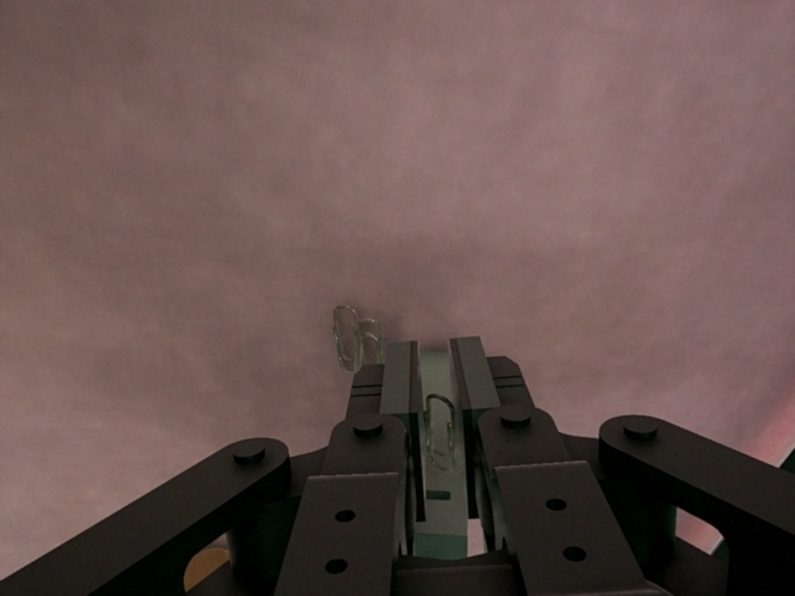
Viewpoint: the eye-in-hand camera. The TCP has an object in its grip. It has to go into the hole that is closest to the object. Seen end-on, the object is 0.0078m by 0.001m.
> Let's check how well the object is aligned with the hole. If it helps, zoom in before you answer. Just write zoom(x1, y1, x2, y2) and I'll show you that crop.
zoom(350, 370, 520, 540)
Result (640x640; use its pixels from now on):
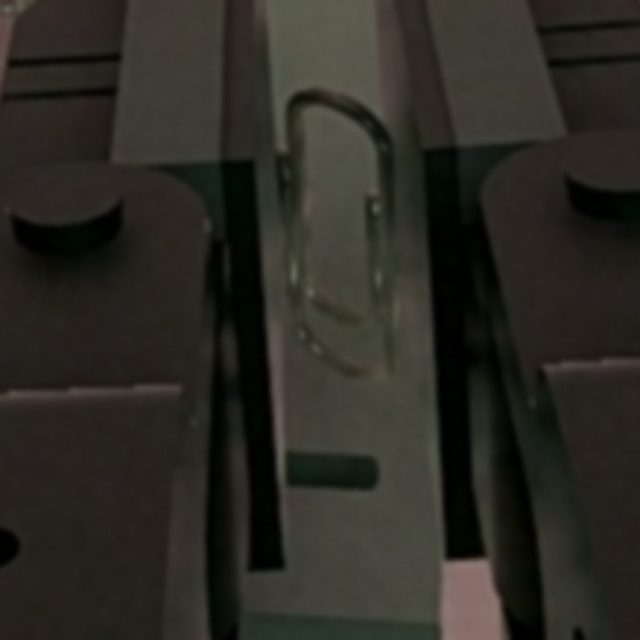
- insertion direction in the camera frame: [0.05, 0.75, 0.66]
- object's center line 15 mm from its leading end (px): x=338, y=233
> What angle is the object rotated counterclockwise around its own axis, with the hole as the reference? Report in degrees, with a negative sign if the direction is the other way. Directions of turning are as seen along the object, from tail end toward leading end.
-25
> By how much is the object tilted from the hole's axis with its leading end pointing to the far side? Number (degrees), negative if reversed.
3
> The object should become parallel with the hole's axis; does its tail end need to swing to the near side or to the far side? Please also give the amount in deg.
3° to the far side
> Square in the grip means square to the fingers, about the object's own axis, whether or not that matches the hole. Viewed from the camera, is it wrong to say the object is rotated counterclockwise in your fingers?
Yes
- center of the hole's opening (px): x=307, y=469
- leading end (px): x=345, y=371
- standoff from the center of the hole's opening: 10 mm
